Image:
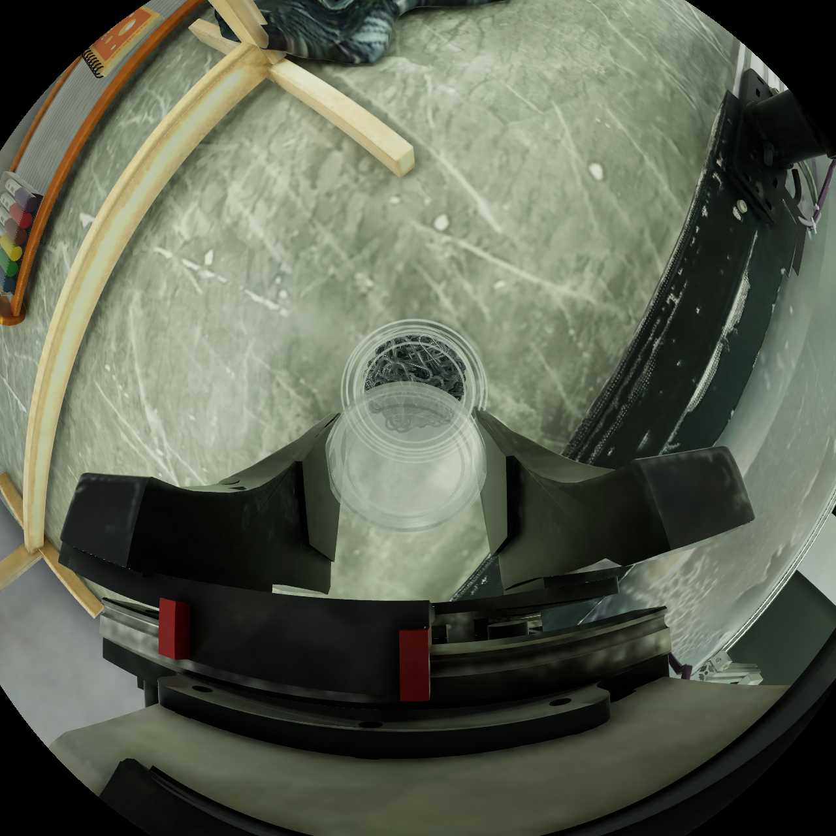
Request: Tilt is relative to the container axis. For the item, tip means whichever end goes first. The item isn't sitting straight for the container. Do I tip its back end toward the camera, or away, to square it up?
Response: Toward
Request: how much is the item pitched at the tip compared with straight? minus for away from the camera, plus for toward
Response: +3°
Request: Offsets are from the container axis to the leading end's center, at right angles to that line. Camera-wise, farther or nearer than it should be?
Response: Farther
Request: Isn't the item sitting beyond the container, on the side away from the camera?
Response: Yes
